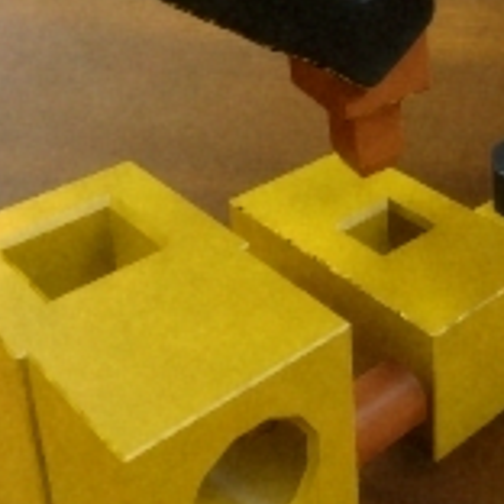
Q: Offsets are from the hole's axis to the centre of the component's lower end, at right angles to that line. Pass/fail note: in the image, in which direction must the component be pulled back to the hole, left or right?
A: Right
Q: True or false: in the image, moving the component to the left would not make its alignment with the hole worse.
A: False
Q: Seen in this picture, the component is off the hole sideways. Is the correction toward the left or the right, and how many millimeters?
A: Toward the right, 2.0 mm
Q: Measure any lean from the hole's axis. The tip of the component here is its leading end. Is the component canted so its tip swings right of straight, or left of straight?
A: Right
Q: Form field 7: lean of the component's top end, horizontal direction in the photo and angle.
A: Left, 4°
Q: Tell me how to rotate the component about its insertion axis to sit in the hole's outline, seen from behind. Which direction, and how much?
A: Counterclockwise, 10 degrees
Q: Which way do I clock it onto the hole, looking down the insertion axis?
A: Counterclockwise
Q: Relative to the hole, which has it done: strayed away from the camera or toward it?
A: away
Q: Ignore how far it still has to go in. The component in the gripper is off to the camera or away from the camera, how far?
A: Away from the camera, 6.9 mm.
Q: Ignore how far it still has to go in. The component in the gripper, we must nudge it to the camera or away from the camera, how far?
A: To the camera, 6.9 mm.
